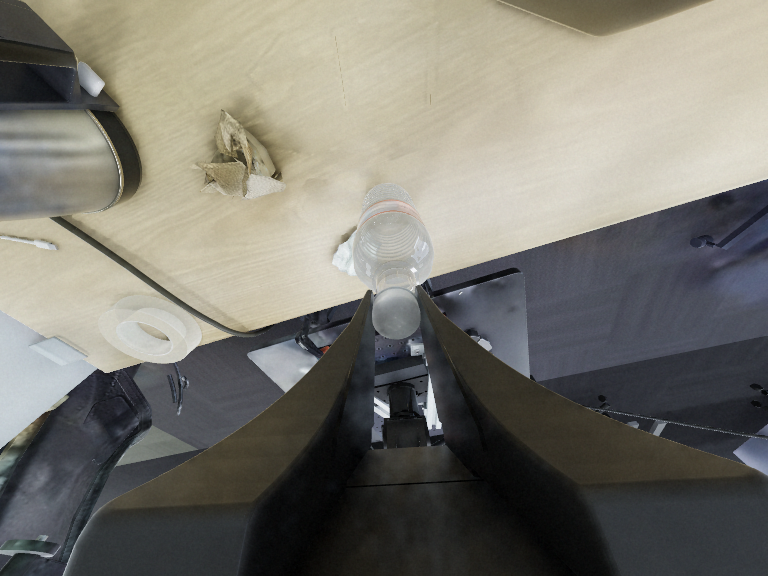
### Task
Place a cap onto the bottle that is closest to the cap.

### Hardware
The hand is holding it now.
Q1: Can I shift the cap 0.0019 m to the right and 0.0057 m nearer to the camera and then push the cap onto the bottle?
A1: Not yet. Swing the cap's rear end 14.3 degrees further from the camera, pivoting on its leading end. Then make that move, and guide it straight on.
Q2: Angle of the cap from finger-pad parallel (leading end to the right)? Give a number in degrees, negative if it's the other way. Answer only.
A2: 0.2
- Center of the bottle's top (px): (397, 292)
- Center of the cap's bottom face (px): (395, 309)
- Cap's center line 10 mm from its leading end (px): (396, 317)
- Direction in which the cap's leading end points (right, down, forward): [0.01, -0.34, 0.94]
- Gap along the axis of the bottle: 0.0089 m
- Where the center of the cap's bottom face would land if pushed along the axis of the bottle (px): (394, 300)
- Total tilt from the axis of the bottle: 14.3 degrees
